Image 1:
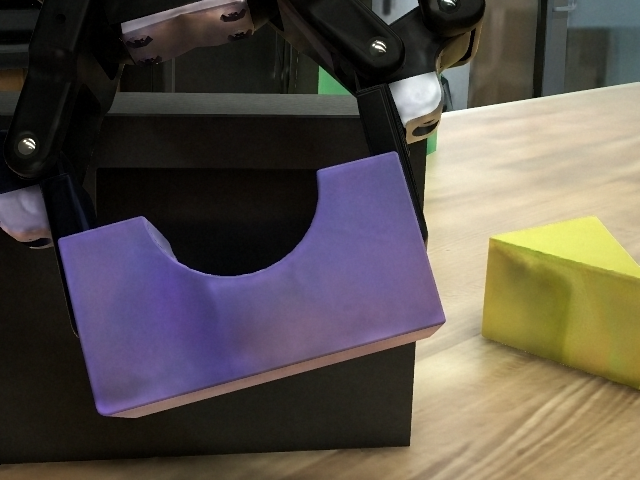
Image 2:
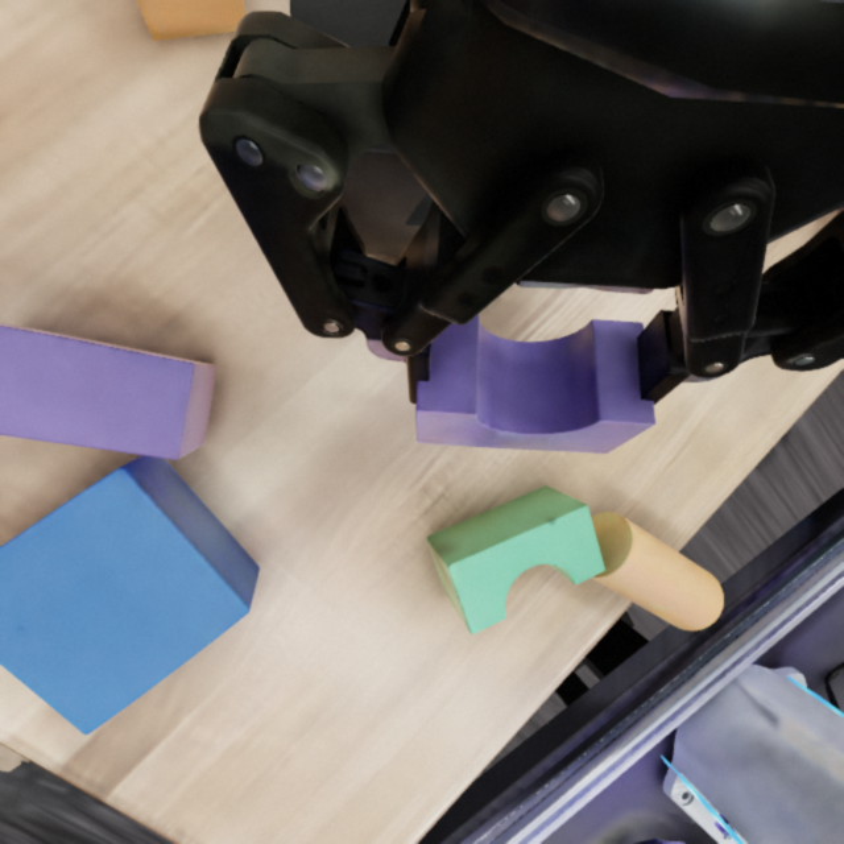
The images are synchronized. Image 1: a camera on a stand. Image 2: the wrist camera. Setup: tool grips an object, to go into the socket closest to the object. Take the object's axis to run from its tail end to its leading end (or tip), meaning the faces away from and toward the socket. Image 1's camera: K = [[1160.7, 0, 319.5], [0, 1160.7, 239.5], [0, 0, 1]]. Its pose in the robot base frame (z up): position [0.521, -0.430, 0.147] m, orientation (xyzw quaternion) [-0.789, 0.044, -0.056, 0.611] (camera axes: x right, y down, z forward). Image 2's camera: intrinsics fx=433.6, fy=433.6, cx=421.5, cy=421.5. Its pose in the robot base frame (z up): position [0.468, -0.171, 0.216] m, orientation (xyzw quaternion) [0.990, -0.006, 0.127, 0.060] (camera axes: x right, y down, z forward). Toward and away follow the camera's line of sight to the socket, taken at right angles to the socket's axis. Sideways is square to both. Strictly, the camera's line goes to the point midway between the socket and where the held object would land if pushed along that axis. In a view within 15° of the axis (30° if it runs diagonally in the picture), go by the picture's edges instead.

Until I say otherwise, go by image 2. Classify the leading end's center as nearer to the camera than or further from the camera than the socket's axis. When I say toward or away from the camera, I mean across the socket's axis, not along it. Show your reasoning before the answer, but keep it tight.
Image 2: leading end at (519, 342), socket at (520, 212)
Image 1: leading end at (260, 299), socket at (234, 238)
Let g be the gap along the axis, d the offset away from image 2's camera, and s the offset to the right in image 2
s ≈ -0.3 mm
In image 2 it looks 45.1 mm out along the axis: 0.95 g + 0.3 d = 45.1
In image 1 it looks 16.0 mm out along the axis: 0.27 g + 0.96 d - 0.07 s = 16.0
Solving: g = 46.3 mm, d = 3.6 mm
Answer: Further
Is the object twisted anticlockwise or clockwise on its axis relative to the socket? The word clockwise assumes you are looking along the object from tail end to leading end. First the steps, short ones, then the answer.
Across its leading end, its midline runs from (421, 337) to (620, 348)
Matched to the socket, that would run from (424, 323) to (606, 359)
So it's rolled about 15° anticlockwise
Answer: Anticlockwise
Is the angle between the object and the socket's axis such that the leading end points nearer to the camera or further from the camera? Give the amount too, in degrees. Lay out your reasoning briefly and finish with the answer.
If it were straight, the object would be seen about 88° from end-on
It's seen about 61° from end-on
Its tail end leans 88 - 61 = 27° nearer to the camera, so its leading end points further from the camera
Answer: Further, 27 degrees
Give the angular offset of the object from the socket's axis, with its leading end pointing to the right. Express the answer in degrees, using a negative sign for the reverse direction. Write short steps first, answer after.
Leading end at (519, 342)
30 mm back along its center line: (520, 416)
If it were straight, that would be at (520, 420)
The difference has a component of 0.1 px to the right
At about 2.73 px/mm, that's 0.1 / 2.73 = 0.0 mm
Its tail end leans asin(0.0 / 30) = 0° that way
Answer: 0
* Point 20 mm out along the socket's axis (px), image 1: (242, 257)
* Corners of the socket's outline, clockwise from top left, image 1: (94, 167), (372, 167), (365, 304), (96, 310)
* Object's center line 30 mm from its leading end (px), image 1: (249, 285)
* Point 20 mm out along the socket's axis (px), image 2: (520, 269)
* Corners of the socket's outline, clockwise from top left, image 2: (433, 181), (652, 197), (580, 233), (404, 225)
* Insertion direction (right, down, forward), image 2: [-0.03, -0.99, -0.13]
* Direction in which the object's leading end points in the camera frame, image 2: [0.07, -0.95, 0.31]
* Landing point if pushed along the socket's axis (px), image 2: (519, 215)
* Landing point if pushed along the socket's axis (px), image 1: (239, 250)
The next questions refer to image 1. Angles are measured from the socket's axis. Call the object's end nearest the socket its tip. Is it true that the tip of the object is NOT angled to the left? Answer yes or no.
yes
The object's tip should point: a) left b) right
a
